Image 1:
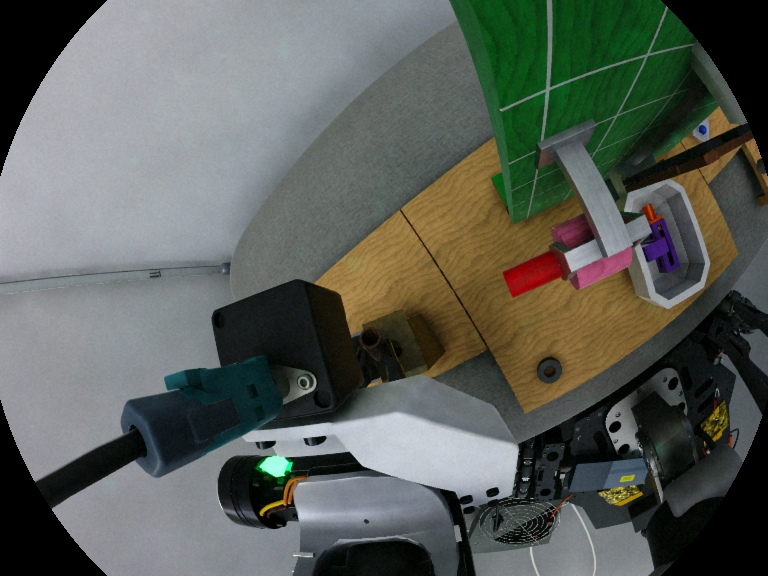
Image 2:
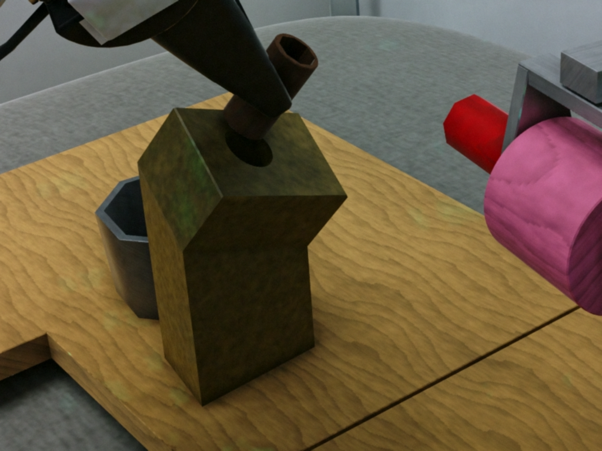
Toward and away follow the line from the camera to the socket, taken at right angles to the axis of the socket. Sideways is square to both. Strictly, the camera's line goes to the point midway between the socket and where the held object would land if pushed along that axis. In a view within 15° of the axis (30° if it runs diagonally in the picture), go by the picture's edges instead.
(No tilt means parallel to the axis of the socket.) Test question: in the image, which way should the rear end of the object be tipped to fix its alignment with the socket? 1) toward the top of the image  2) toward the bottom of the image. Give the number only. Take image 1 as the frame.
2

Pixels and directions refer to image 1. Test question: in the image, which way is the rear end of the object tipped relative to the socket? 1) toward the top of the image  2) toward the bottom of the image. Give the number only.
1

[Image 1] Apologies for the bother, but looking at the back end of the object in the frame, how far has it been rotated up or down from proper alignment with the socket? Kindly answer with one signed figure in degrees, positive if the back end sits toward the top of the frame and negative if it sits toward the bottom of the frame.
+2.4°

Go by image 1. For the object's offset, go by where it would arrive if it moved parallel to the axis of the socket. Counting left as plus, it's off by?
8 mm

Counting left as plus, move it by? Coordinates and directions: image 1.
-8 mm

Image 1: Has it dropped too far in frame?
Yes

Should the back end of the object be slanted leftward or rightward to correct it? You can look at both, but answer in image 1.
It should be slanted rightward.
